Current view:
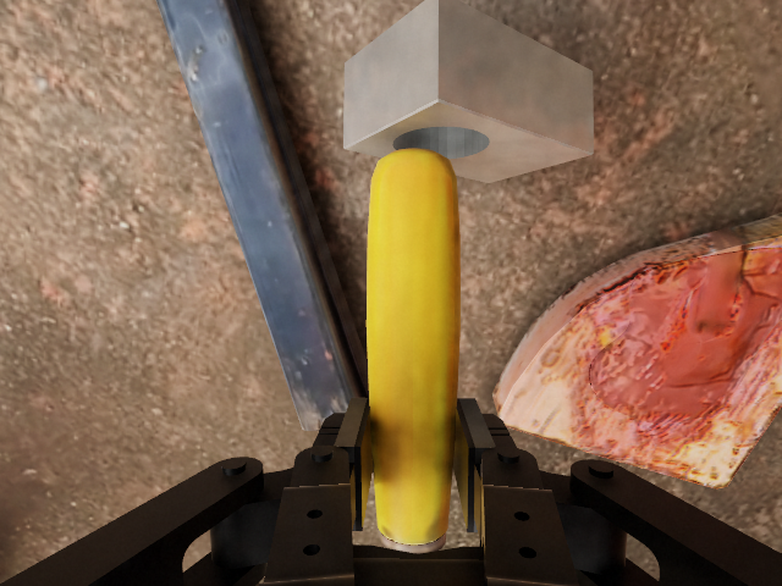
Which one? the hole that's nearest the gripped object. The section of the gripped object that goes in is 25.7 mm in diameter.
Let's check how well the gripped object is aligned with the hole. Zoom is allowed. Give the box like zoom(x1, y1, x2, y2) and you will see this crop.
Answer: zoom(170, 50, 560, 440)
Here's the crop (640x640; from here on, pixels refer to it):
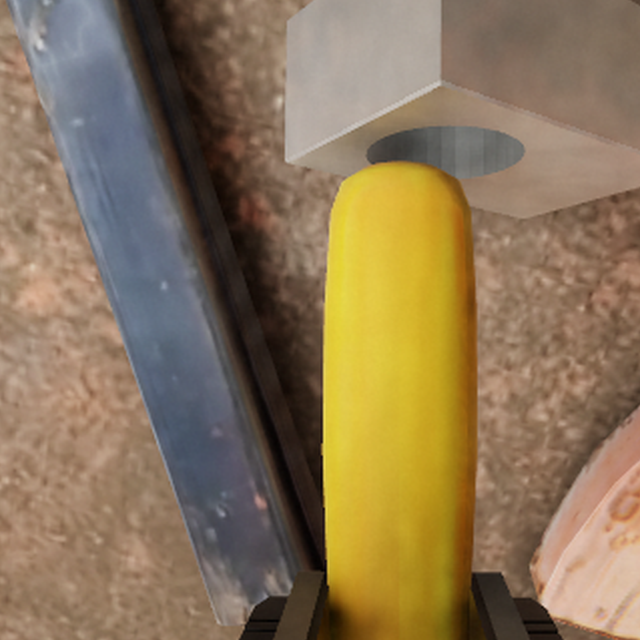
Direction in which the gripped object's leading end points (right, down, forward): [0.00, -1.00, -0.05]
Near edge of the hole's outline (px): (447, 125)
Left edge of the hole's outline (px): (366, 156)
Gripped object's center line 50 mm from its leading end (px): (399, 449)
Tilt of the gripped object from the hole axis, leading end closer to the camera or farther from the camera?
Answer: Closer
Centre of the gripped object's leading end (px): (400, 169)
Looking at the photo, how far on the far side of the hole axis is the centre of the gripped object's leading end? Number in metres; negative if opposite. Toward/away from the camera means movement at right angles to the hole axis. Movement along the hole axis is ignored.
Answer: -0.0035
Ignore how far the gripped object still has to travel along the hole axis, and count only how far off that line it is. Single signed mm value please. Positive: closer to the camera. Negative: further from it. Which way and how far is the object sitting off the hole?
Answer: 3.5
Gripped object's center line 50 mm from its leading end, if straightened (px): (398, 451)
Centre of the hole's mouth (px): (444, 155)
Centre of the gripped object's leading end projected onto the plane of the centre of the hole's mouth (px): (401, 149)
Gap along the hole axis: 0.0035 m
